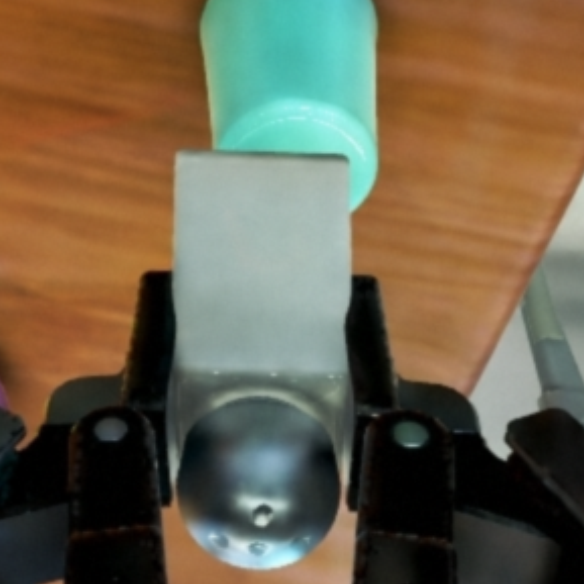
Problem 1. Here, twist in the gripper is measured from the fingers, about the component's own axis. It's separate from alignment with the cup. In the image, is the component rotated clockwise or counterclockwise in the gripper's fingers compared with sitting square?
clockwise

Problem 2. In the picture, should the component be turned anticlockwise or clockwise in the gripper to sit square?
anticlockwise

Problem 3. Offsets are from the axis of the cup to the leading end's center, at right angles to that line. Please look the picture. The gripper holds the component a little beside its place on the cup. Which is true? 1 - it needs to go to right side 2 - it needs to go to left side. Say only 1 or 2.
1

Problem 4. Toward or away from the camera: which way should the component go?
Away from the camera

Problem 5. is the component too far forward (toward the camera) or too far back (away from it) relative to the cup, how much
too far forward, 8.4 mm

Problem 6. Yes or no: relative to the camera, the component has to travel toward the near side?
No
